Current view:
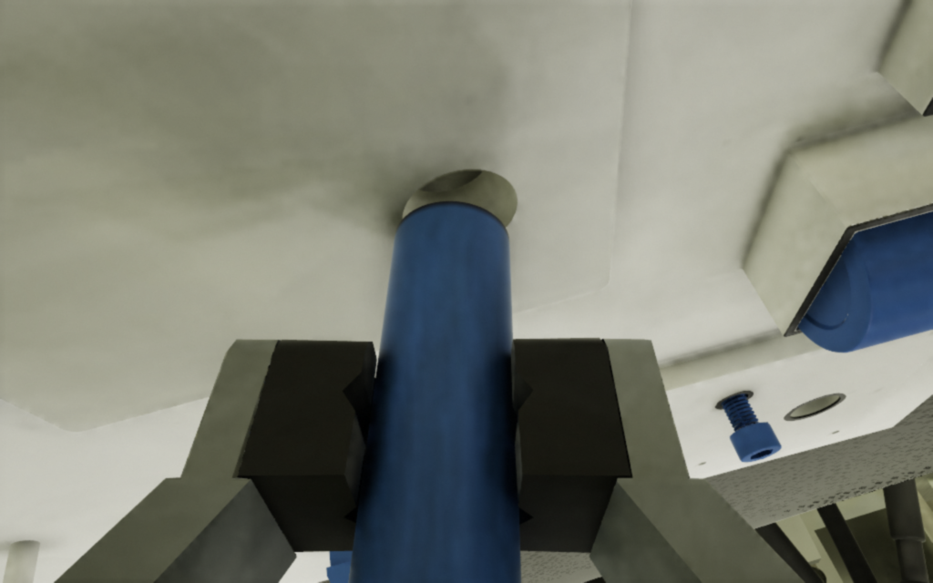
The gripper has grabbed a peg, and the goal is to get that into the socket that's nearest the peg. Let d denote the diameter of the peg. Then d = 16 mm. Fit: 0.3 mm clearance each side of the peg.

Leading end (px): (452, 241)
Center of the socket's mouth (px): (460, 214)
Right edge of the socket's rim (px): (517, 198)
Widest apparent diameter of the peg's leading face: 115 px
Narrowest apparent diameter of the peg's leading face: 79 px
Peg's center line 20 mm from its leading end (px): (446, 363)
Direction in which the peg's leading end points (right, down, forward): [0.02, -0.78, 0.63]
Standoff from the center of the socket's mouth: 5 mm
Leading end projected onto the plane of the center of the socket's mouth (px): (445, 215)

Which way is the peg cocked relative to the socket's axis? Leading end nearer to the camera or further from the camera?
Further

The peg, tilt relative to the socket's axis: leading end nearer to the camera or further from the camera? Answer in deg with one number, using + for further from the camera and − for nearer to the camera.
6

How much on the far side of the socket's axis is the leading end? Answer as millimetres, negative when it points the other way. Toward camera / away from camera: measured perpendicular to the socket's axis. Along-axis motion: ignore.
-1

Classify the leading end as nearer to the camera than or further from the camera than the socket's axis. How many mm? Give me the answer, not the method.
1 mm nearer

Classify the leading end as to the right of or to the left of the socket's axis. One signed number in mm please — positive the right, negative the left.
-2

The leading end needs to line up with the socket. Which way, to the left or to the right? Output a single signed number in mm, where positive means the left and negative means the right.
-2

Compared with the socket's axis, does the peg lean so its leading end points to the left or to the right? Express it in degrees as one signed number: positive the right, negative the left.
13

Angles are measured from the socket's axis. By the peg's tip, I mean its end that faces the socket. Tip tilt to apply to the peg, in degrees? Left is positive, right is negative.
+13°
